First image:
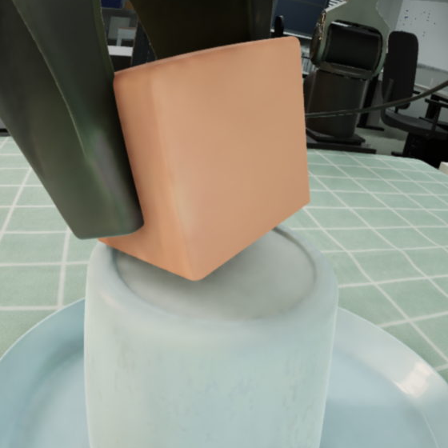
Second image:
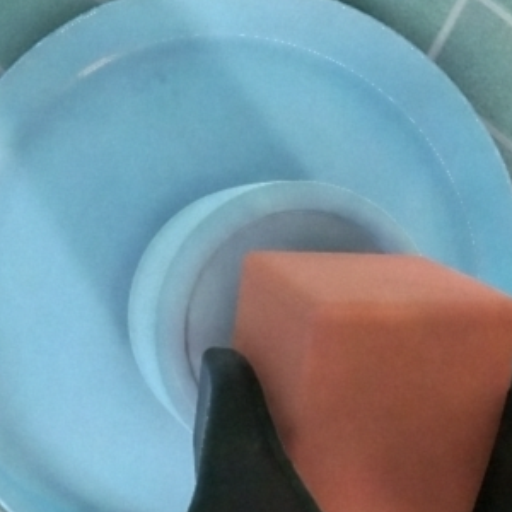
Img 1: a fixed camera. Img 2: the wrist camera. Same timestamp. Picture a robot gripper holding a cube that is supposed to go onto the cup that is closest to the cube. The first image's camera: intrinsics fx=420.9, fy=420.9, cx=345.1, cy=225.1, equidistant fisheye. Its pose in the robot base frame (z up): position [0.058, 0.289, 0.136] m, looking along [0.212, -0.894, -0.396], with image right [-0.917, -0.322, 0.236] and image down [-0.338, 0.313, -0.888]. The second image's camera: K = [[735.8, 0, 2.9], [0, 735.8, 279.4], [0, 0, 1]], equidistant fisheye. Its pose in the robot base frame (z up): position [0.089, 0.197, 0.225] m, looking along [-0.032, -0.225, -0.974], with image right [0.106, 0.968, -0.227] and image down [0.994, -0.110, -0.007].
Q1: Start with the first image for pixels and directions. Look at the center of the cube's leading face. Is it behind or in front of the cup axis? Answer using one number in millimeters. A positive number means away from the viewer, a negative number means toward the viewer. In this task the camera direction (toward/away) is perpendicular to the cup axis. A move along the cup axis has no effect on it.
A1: -0.1

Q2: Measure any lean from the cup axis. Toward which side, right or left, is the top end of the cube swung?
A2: left

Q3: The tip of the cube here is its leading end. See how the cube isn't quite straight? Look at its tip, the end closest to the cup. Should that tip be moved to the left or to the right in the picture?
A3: Left

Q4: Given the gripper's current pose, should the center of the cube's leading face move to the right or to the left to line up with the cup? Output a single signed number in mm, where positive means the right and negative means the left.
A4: 3.6

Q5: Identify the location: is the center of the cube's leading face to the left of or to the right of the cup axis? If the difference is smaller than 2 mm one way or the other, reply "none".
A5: Left

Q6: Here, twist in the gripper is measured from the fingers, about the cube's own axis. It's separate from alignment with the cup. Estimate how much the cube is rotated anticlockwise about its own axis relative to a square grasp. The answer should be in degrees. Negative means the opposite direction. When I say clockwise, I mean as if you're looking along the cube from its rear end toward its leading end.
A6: -5
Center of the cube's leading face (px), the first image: (202, 218)
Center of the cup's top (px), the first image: (215, 258)
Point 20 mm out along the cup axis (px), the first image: (226, 171)
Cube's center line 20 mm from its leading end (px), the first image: (184, 124)
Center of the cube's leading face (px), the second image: (325, 350)
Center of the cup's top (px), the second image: (303, 331)
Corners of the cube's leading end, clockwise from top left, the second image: (240, 245), (427, 256), (393, 440), (216, 442)
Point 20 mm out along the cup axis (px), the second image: (324, 339)
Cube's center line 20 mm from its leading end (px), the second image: (369, 394)
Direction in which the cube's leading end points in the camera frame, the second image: [0.06, -0.24, 0.97]
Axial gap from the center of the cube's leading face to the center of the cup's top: 9.1 mm
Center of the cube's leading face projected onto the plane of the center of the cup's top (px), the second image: (315, 346)
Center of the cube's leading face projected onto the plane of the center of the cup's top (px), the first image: (198, 256)
